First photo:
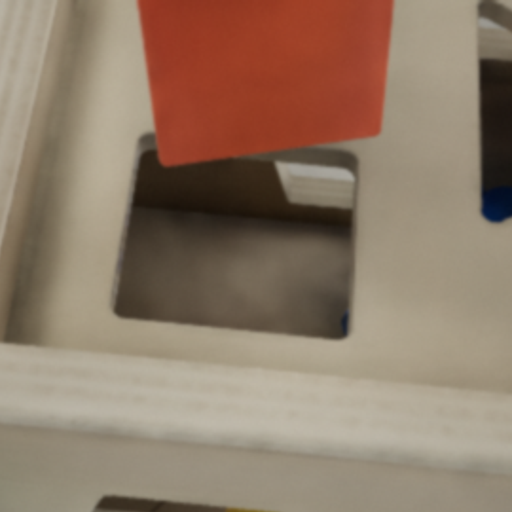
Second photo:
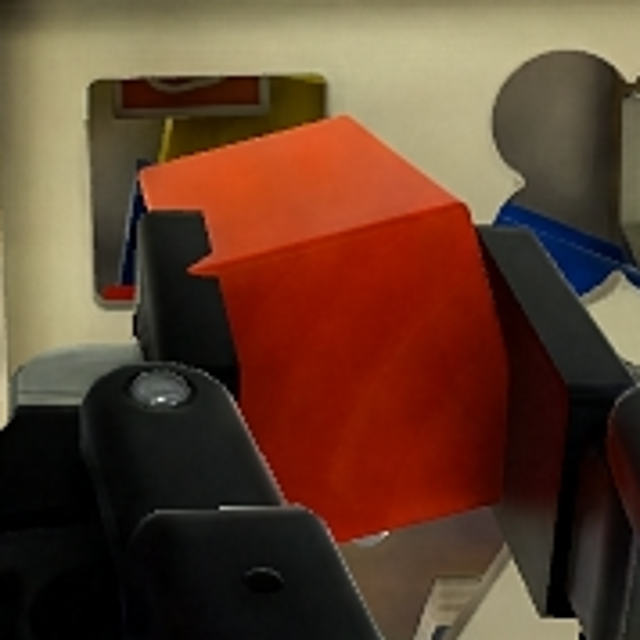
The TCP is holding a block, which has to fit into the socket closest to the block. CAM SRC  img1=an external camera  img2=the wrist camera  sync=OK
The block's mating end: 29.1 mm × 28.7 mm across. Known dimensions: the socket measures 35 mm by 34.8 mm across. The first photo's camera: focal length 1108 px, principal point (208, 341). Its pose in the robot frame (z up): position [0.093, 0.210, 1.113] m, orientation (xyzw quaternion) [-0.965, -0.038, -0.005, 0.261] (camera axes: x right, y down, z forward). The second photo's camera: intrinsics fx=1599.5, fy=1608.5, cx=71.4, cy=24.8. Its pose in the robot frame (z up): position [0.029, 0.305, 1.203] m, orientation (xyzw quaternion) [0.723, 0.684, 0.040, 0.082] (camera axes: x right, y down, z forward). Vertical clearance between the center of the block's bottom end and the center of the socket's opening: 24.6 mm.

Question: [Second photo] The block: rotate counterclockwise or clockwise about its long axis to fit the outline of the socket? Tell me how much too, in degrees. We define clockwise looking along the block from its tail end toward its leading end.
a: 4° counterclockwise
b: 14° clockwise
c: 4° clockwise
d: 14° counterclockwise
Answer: b

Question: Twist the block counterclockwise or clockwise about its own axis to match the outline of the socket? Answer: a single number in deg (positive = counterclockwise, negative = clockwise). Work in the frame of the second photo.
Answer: -14

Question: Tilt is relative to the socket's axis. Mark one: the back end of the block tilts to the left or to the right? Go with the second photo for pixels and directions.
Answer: right

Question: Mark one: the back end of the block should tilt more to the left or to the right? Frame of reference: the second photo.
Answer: left

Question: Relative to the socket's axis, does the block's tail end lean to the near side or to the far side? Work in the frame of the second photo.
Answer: near side

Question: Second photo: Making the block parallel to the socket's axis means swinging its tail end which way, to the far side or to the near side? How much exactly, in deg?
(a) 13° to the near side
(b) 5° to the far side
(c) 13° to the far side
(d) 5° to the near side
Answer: b

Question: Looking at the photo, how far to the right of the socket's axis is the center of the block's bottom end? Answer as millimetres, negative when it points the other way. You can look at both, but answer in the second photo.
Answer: +7.3

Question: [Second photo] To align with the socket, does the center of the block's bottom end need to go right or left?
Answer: left
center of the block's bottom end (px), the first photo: (254, 78)
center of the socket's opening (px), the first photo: (239, 230)
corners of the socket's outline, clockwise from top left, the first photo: (139, 131), (358, 152), (351, 340), (108, 316)
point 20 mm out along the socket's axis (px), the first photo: (247, 143)
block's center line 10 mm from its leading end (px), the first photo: (253, 19)
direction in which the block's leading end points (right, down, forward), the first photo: [0.06, 0.56, 0.83]
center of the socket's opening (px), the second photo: (209, 194)
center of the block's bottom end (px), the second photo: (271, 246)
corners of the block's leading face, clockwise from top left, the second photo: (136, 168), (350, 110), (406, 323), (194, 380)
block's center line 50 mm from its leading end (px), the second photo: (335, 355)
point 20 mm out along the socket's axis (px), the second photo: (213, 235)
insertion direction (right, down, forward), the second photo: [0.05, -0.17, 0.98]
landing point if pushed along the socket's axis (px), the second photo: (260, 193)
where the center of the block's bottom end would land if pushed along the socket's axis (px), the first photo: (244, 191)
